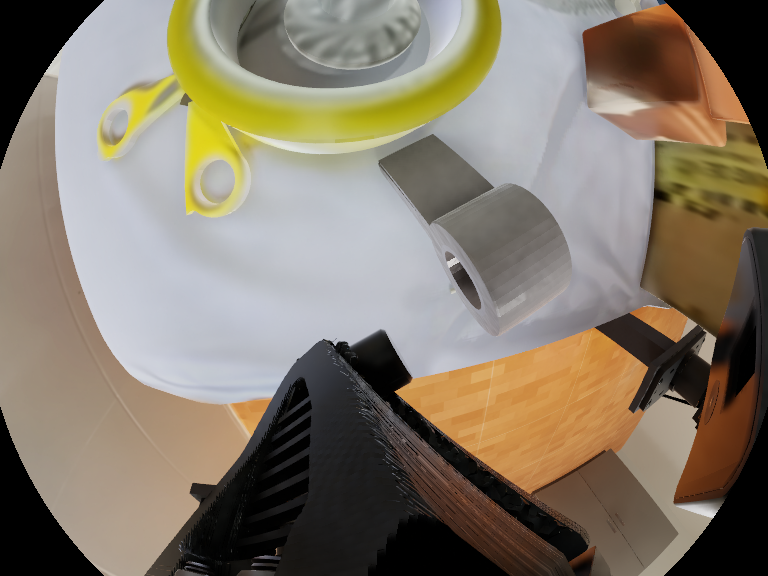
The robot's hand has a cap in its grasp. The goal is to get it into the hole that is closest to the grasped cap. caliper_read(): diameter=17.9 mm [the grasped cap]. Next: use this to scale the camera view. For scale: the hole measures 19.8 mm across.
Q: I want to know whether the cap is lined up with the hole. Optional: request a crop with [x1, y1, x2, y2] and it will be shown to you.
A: [290, 160, 570, 440]
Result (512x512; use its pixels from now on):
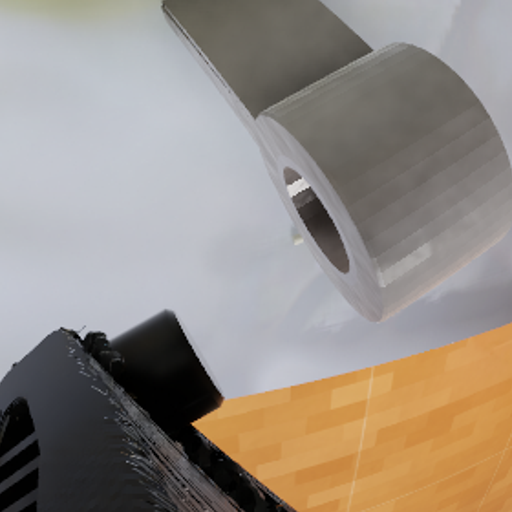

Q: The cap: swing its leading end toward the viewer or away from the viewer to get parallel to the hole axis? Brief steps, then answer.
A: If it were straight, the cap would be seen about 96° from end-on
It's seen about 93° from end-on
Its tail end leans 96 - 93 = 3° toward the viewer, so its leading end points away from the viewer
Answer: Toward

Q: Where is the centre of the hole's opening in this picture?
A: (315,220)

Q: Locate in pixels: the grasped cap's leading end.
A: (199,353)

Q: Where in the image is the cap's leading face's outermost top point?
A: (170,304)

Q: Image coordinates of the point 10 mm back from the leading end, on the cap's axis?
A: (144,384)

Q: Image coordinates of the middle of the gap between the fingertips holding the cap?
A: (88,387)

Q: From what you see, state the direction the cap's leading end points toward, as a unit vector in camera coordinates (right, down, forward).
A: [0.86, -0.50, 0.02]

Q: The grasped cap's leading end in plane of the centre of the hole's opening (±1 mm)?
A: No

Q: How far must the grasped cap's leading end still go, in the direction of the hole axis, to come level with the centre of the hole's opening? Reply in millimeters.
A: 26.8 mm

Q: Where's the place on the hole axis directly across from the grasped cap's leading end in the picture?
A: (172,304)

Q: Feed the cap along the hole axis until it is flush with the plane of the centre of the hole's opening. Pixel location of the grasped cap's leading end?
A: (345,268)
